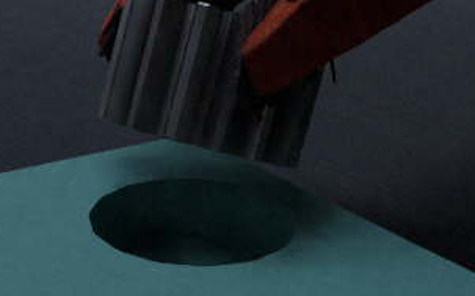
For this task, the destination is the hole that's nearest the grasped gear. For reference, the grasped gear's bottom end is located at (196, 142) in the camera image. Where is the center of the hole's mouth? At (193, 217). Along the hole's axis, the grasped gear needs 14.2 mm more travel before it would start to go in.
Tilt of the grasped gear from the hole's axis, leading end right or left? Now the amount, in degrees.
left, 12 degrees
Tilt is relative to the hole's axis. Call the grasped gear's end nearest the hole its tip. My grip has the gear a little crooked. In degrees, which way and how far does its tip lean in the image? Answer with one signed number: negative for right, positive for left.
12°
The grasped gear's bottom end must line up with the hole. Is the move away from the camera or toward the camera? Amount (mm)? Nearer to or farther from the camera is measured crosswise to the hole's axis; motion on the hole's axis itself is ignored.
toward, 6 mm
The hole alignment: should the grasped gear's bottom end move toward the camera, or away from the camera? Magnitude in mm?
toward, 6 mm
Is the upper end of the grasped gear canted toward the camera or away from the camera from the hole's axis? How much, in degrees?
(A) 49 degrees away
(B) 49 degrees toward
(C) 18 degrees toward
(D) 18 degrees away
D
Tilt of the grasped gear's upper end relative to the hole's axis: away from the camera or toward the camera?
away
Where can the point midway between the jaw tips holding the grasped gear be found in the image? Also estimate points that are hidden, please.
(174, 85)
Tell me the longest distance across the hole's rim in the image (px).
207 px
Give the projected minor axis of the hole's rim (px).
87 px
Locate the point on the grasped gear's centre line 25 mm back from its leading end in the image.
(227, 23)
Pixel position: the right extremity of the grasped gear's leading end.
(296, 168)
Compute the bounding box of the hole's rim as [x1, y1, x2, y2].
[90, 178, 297, 266]
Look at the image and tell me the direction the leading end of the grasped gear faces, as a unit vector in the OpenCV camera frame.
[-0.25, 0.96, 0.13]
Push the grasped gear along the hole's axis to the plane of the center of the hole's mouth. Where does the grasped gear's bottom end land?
(193, 205)
